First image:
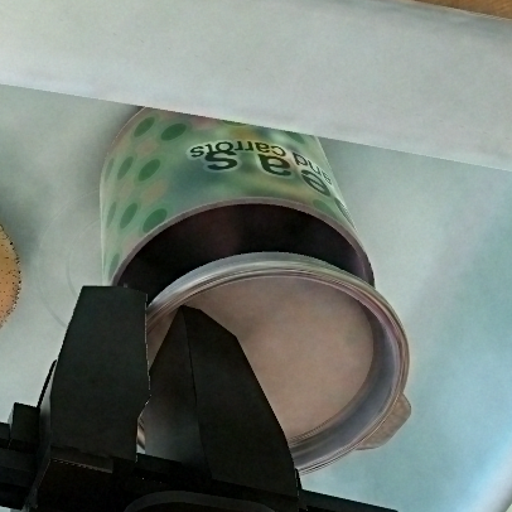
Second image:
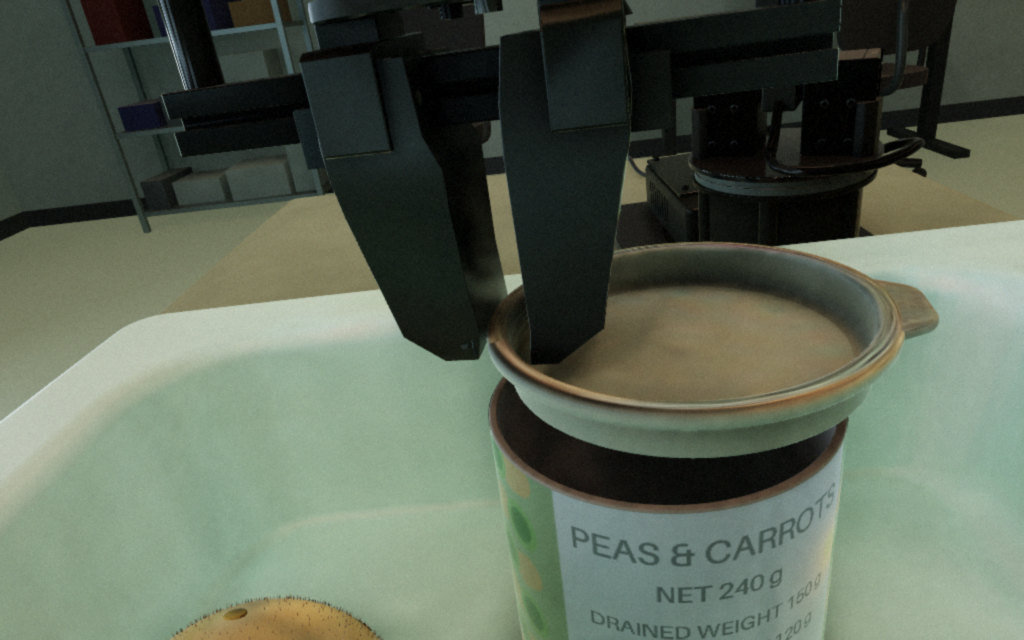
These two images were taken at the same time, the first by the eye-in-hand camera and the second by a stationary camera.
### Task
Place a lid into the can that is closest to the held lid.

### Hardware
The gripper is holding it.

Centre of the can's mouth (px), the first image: (240, 314)
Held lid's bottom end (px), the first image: (255, 358)
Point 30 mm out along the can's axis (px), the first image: (259, 406)
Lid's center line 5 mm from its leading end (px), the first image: (258, 372)
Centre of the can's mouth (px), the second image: (658, 393)
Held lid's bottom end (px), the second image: (681, 355)
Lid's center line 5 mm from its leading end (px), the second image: (680, 329)
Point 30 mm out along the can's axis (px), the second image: (653, 238)
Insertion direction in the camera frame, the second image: [0.12, 0.90, 0.42]
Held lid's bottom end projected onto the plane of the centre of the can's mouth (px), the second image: (682, 404)
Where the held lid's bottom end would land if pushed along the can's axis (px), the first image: (249, 329)
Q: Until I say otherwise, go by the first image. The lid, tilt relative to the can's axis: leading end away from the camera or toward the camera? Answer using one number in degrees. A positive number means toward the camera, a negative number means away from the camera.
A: -1
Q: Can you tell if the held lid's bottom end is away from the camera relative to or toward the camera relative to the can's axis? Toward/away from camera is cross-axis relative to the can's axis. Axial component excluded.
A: Away
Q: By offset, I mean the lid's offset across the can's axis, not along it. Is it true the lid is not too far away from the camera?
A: No
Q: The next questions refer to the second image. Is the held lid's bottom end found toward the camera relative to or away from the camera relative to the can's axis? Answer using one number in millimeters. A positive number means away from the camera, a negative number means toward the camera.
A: -3.5
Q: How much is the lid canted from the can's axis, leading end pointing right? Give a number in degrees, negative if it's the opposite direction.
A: 1
